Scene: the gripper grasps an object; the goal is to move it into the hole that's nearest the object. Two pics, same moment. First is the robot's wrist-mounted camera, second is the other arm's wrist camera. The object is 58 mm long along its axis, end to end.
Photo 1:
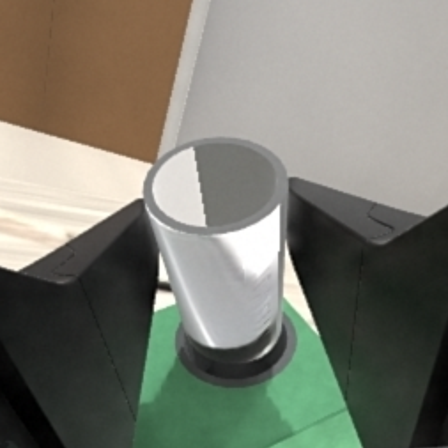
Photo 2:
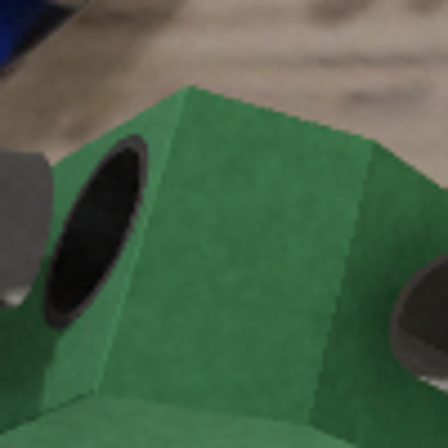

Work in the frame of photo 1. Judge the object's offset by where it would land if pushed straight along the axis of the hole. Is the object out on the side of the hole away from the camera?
No
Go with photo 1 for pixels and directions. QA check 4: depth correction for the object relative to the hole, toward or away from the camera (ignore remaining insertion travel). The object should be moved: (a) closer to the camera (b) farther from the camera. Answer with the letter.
b
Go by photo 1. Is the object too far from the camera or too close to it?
Too close to the camera, by 3.0 mm.
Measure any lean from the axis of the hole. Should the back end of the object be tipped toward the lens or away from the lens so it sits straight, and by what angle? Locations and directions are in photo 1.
Away from the lens, 11°
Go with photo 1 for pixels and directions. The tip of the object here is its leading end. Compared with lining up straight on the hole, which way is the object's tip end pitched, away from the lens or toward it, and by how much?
Away from the lens, 11°
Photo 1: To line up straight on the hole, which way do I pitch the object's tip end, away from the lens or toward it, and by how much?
Toward the lens, 11°
